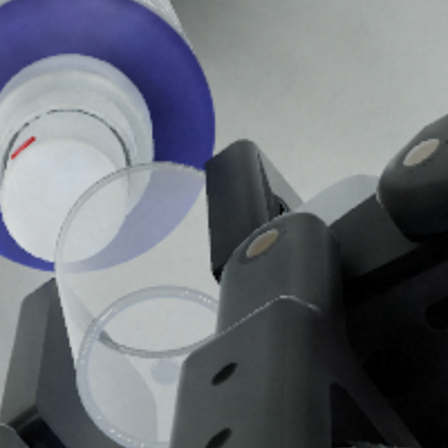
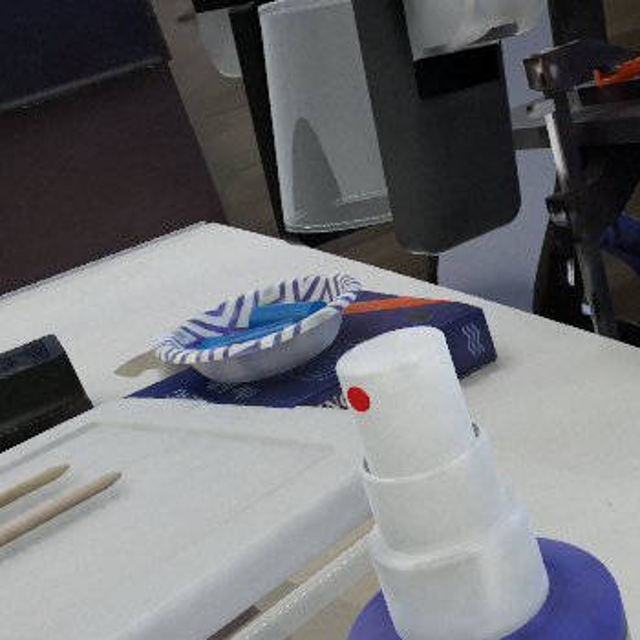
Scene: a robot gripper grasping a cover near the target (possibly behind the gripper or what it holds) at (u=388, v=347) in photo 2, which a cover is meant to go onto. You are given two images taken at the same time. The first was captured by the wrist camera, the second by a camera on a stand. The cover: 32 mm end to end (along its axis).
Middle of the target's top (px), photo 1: (63, 201)
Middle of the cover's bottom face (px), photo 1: (157, 259)
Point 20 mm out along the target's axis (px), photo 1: (59, 238)
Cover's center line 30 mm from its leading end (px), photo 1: (166, 366)
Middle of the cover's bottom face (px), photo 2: (365, 211)
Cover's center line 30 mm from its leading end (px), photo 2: (323, 6)
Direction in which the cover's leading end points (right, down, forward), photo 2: [0.17, 0.90, 0.40]
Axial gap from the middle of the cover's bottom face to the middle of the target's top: 18.7 mm
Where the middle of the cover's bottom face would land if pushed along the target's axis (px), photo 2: (400, 320)
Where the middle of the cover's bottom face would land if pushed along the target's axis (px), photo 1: (153, 223)
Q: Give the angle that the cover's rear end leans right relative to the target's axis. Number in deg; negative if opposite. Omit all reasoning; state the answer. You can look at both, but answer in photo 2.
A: 6
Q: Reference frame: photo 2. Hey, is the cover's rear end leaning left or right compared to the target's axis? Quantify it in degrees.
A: Right, 6 degrees
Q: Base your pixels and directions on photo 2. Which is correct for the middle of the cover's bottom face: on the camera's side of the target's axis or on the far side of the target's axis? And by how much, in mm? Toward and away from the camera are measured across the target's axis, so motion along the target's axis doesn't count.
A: Far side, 12.3 mm
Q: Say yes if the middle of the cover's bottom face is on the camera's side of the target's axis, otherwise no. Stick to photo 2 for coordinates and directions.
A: No
